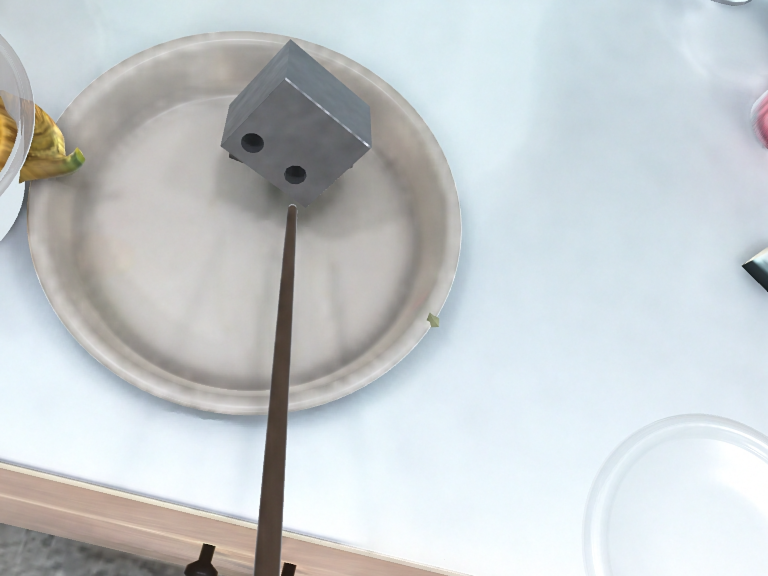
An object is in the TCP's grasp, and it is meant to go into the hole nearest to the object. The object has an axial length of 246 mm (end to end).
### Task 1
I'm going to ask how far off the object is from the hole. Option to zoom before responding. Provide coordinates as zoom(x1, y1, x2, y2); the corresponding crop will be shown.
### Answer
zoom(230, 130, 340, 240)
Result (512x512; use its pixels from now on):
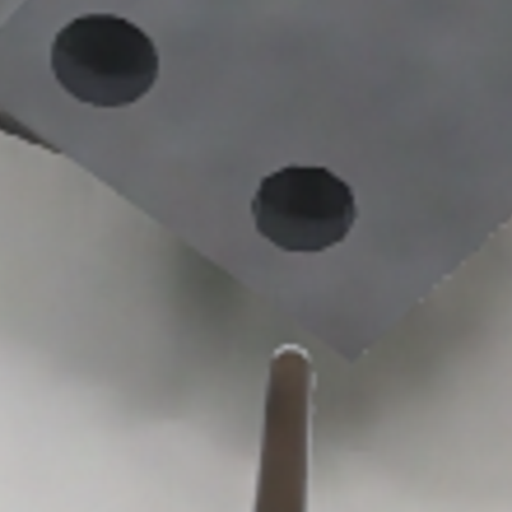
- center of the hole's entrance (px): (304, 209)
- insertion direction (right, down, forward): [-0.04, -0.67, 0.74]
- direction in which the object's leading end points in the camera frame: [-0.04, -0.71, 0.71]
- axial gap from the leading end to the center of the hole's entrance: 20.7 mm
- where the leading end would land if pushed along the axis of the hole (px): (302, 226)
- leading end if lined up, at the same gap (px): (292, 341)
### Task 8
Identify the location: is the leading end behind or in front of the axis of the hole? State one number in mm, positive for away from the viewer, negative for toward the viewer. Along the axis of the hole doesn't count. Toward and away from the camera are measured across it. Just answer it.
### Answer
1.9
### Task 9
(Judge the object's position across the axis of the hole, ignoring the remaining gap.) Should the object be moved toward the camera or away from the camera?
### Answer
toward the camera
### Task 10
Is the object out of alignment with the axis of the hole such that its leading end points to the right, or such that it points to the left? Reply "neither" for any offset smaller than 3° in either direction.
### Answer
neither
